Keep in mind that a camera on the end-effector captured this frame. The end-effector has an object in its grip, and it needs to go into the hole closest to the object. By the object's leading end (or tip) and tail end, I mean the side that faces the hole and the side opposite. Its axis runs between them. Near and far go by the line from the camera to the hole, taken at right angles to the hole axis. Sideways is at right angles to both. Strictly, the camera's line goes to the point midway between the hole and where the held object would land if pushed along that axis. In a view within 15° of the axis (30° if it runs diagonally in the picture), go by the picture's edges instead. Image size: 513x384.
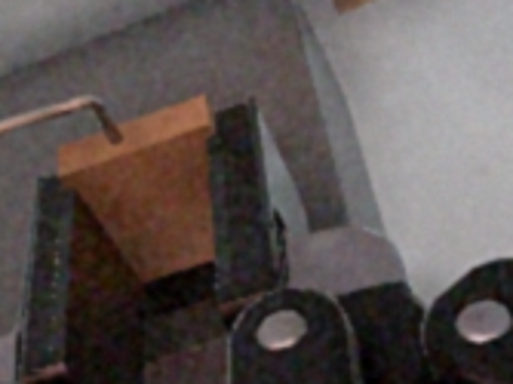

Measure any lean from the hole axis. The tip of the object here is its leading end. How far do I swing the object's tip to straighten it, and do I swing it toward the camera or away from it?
3°, toward the camera

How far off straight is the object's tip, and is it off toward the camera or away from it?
3°, away from the camera

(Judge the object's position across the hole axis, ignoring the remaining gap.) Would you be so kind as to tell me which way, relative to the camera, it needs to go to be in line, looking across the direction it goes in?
Toward the camera
